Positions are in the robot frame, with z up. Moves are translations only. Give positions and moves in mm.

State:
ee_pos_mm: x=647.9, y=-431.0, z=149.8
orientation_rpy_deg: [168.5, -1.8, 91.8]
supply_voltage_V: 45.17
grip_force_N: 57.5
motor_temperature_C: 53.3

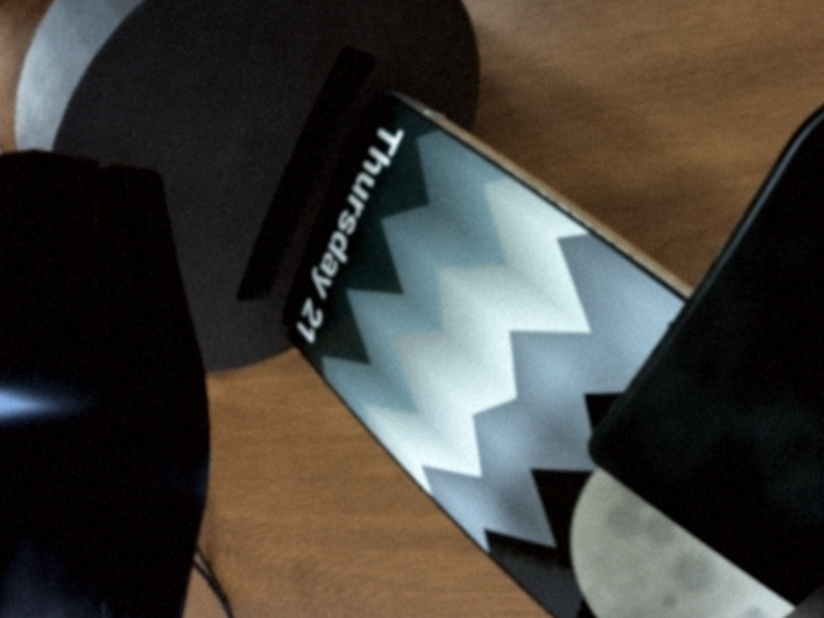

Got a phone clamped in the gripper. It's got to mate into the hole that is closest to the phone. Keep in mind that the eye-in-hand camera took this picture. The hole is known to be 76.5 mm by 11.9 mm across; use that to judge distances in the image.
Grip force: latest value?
57.5 N
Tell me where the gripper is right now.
x=647.9, y=-431.0, z=149.8
